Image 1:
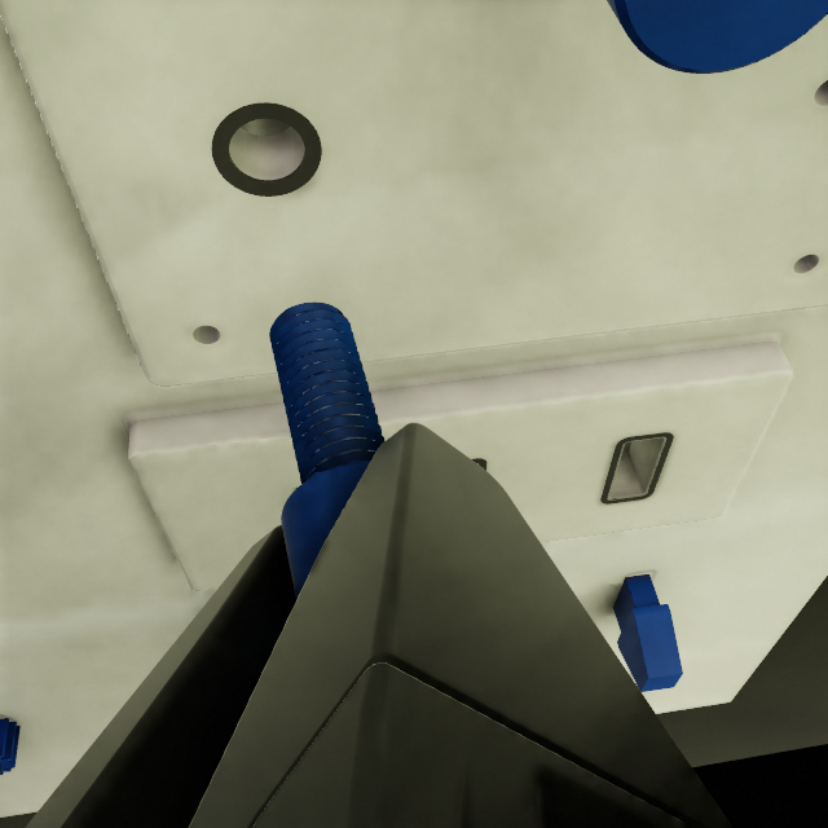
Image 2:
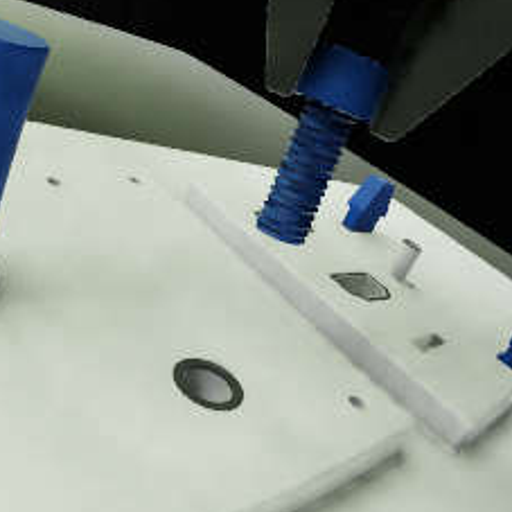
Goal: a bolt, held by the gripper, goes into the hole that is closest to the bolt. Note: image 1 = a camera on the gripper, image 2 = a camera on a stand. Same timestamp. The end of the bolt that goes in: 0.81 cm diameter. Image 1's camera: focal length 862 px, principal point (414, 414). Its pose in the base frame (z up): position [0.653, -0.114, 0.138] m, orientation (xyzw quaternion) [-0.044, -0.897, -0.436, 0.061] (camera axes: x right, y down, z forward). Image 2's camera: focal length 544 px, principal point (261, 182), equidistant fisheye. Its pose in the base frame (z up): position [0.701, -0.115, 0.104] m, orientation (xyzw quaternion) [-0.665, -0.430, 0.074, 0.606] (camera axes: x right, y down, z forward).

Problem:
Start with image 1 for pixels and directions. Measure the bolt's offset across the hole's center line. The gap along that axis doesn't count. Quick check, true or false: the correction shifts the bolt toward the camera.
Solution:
True

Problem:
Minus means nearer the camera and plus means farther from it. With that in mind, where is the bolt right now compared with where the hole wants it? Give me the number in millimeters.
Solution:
+1.6 mm

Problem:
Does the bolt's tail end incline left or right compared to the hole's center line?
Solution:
right

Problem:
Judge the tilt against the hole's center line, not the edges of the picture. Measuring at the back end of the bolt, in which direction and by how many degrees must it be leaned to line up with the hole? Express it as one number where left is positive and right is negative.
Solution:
+6°

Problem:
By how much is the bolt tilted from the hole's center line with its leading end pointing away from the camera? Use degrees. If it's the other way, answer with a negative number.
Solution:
-1

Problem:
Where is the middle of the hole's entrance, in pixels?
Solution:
(267, 152)

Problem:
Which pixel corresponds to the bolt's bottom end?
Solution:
(309, 330)

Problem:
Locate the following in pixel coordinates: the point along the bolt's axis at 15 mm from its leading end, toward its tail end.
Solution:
(340, 451)

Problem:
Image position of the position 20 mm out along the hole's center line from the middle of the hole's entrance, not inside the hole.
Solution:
(275, 266)

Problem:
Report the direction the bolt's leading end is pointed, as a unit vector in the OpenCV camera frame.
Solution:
[-0.25, -0.78, 0.57]

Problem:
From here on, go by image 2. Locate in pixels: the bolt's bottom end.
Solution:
(279, 233)

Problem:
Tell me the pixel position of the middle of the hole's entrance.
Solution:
(208, 383)

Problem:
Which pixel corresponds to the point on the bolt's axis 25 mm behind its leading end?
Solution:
(344, 78)

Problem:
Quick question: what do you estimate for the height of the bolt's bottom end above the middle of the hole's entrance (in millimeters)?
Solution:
28.0 mm

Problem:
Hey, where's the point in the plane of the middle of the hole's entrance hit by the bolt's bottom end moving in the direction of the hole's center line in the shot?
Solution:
(207, 371)

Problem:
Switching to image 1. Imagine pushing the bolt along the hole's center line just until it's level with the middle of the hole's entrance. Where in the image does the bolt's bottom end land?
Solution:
(292, 162)

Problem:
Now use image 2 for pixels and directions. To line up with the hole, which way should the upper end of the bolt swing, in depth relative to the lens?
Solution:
Toward the lens

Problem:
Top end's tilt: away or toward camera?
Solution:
away
